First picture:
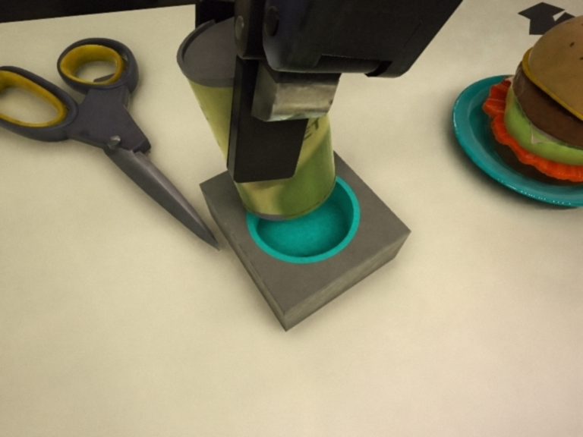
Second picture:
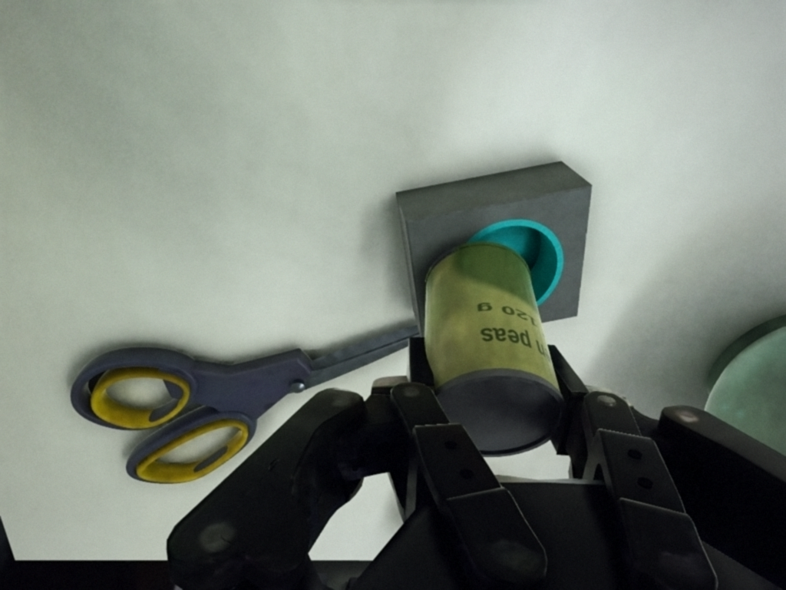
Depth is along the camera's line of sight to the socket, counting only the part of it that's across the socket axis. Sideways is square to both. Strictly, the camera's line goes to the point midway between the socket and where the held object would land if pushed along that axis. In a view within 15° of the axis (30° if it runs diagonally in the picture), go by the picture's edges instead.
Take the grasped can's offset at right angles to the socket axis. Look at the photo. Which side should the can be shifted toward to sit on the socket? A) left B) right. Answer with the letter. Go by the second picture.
B

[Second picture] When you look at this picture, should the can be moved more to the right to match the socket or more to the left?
right

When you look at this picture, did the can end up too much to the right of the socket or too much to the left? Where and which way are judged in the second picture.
left

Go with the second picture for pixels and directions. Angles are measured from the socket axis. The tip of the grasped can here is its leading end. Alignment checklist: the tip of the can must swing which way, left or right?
left

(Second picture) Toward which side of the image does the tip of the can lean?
Right

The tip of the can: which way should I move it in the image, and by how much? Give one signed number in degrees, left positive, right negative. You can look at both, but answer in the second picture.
12°
